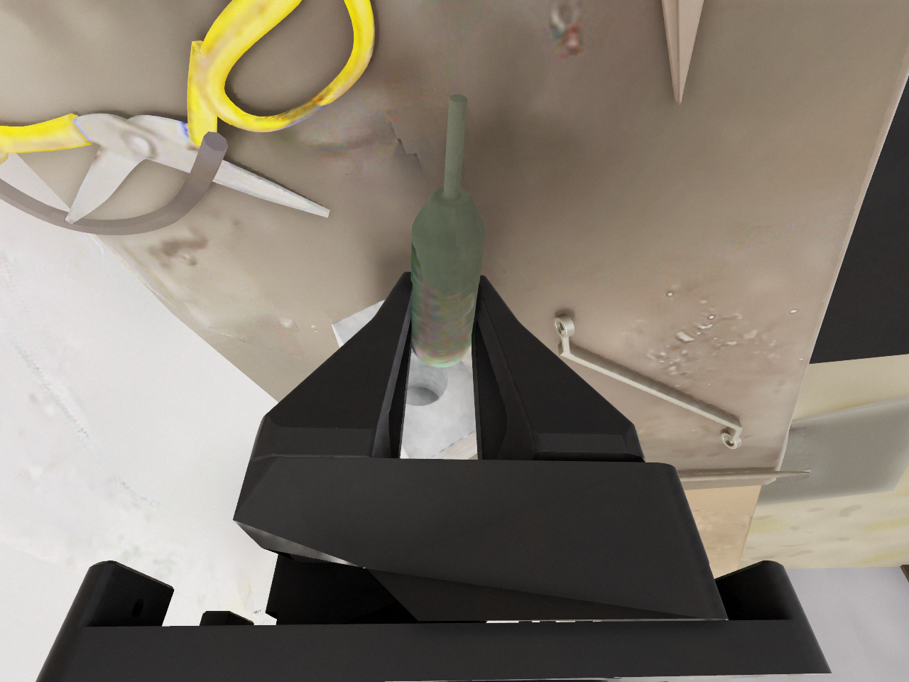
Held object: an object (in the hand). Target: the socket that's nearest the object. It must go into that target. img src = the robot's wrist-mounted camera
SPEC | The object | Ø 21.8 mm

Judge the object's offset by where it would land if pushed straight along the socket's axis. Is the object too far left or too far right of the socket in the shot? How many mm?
Right, 7 mm
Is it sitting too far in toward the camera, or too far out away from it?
Too far out away from it
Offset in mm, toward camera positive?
-2 mm
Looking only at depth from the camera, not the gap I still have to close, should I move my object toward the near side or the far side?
Toward the near side.
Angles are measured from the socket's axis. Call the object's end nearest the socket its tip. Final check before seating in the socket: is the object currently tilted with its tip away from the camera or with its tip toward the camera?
It is tilted with its tip 12.6° toward the camera.
